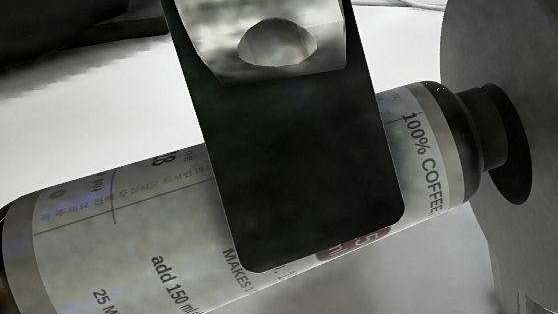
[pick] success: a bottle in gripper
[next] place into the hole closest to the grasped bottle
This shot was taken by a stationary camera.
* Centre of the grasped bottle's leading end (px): (487, 126)
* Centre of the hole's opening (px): (500, 144)
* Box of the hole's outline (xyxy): [475, 83, 532, 205]
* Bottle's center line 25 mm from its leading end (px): (360, 171)
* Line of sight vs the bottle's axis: 68 deg
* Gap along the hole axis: 3 mm
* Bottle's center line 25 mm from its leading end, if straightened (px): (356, 160)
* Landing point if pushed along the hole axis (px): (502, 122)
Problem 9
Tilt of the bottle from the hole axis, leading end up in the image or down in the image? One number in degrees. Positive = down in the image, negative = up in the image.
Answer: -5
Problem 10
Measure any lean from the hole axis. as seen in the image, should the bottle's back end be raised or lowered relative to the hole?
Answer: it should be raised.
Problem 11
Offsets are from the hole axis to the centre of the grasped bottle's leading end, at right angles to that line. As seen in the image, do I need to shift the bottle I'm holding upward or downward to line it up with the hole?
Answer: downward
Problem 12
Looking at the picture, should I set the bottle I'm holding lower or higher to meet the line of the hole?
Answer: lower
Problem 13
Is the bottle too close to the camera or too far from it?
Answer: Too close
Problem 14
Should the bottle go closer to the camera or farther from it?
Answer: Farther
